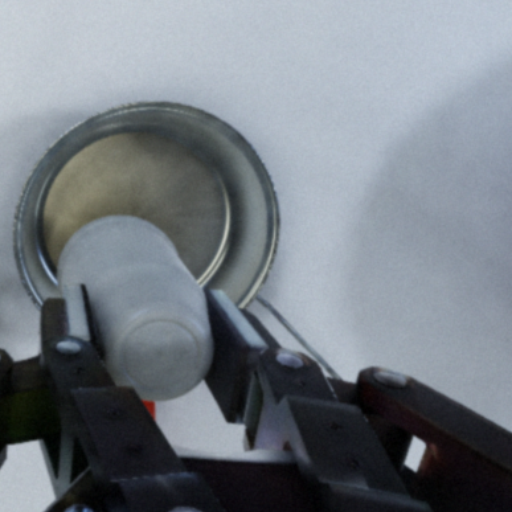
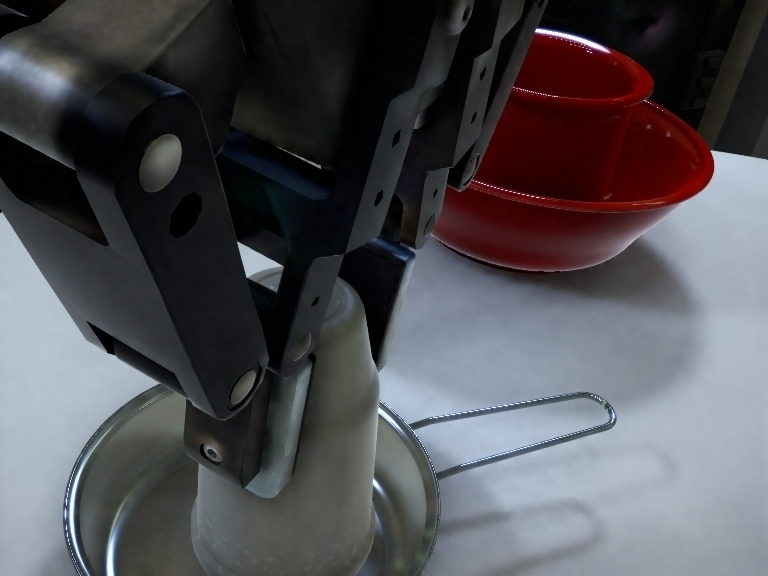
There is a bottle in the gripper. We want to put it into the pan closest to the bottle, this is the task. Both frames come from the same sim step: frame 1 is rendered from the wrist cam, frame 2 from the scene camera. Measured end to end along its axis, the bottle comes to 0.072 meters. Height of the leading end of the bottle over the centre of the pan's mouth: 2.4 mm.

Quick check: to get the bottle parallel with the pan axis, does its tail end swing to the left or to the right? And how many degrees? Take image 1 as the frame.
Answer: 0°

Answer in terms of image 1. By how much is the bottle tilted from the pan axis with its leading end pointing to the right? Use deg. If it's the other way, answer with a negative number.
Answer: 0

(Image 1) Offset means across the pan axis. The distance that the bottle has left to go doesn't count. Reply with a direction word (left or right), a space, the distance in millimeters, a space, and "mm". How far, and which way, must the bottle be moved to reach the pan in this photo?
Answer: right 9.8 mm

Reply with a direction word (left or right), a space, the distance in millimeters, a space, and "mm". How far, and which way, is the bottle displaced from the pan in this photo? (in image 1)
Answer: left 9.8 mm

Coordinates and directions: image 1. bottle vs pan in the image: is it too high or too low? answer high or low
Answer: low

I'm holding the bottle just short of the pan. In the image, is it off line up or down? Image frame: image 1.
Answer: down

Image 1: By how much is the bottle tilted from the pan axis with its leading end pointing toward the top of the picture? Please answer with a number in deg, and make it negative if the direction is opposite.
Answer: -1

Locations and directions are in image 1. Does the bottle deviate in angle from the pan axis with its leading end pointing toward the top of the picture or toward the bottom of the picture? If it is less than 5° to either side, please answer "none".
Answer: none
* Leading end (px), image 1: (117, 273)
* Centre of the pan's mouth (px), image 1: (144, 237)
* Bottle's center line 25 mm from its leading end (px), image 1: (128, 295)
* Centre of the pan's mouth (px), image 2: (259, 483)
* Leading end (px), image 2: (284, 526)
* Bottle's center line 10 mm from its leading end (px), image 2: (285, 500)
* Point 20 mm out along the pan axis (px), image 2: (262, 431)
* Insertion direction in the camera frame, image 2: [-0.12, 0.81, 0.57]
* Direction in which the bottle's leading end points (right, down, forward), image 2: [-0.11, 0.81, 0.57]
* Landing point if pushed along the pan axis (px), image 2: (283, 532)
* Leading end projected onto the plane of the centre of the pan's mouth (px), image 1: (116, 271)

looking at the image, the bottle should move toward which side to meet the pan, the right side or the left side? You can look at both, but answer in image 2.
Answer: the left side

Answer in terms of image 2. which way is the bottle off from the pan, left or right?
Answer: right
